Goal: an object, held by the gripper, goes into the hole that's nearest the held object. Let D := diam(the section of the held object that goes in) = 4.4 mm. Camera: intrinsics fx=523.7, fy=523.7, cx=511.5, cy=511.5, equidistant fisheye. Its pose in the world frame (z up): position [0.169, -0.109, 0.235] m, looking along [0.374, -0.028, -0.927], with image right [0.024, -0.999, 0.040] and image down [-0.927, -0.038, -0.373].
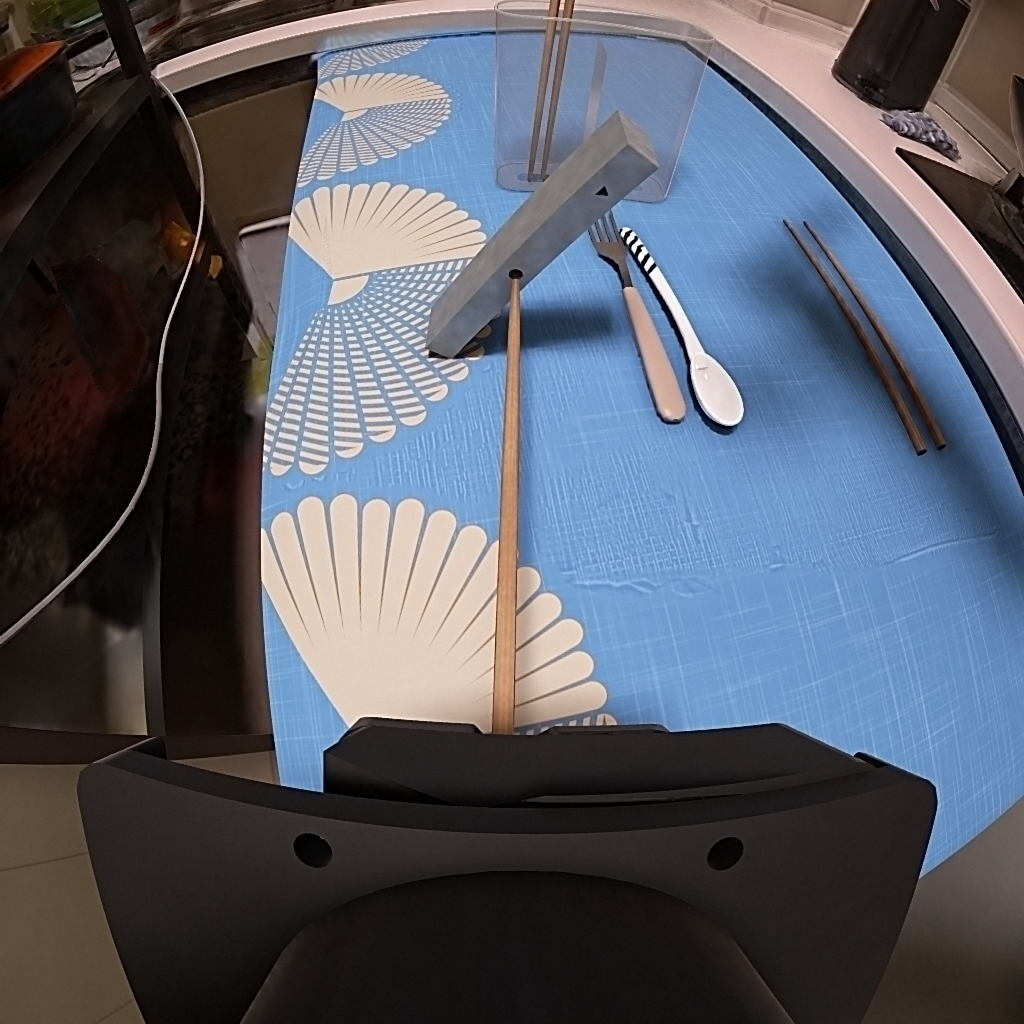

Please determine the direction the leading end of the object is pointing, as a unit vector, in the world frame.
[1.00, 0.00, -0.08]
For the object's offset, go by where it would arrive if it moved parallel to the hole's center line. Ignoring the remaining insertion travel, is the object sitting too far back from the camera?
Yes.
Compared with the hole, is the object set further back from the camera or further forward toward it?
Further back
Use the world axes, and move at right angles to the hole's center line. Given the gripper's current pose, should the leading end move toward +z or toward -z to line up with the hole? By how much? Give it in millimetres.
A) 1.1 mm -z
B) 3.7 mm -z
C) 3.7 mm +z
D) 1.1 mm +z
C
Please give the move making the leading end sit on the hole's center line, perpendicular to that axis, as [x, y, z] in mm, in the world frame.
[0.0, 0.2, 3.7]
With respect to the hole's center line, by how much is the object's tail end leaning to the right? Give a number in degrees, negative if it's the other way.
0
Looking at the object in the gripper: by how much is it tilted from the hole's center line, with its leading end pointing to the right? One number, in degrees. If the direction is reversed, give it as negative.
0
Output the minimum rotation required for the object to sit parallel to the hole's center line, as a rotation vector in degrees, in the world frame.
[0, -5, 0]
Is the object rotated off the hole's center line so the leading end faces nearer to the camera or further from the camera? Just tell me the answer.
further
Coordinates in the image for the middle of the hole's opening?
[515, 274]
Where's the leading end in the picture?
[515, 280]
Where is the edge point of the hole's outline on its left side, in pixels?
[508, 274]
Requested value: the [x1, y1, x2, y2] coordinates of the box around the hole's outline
[508, 269, 523, 279]
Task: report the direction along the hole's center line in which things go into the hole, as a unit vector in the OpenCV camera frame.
[0.02, -0.93, 0.37]
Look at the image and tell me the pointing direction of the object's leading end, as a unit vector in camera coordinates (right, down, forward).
[0.02, -0.89, 0.45]
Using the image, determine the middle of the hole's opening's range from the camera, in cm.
24.9 cm
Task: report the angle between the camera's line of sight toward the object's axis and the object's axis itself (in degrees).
38 degrees
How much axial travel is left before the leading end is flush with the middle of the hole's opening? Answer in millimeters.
0.3 mm
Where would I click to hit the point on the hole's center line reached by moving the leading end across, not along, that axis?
[515, 274]
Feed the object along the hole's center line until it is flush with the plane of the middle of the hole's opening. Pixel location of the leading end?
[515, 280]
